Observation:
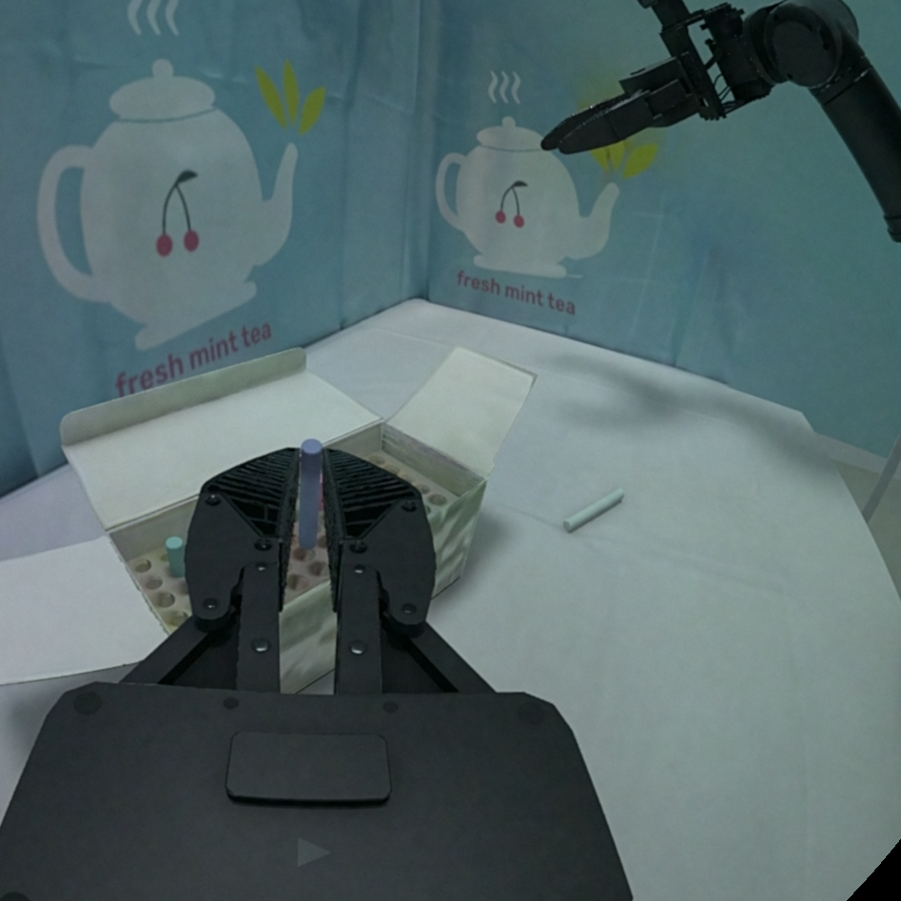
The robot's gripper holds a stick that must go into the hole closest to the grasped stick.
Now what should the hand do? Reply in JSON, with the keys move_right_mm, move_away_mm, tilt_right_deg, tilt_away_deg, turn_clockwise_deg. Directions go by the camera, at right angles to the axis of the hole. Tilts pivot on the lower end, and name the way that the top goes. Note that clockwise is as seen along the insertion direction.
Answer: {"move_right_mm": -0.3, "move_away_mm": -3.8, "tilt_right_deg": -1, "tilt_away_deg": 17, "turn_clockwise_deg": 0}
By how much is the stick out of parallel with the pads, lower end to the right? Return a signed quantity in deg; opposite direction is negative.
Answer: 0
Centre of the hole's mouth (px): [306, 554]
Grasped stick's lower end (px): [307, 542]
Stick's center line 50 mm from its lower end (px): [310, 479]
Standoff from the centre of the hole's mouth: 4.5 mm
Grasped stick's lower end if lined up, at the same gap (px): [306, 547]
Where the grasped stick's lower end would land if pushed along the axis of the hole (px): [307, 548]
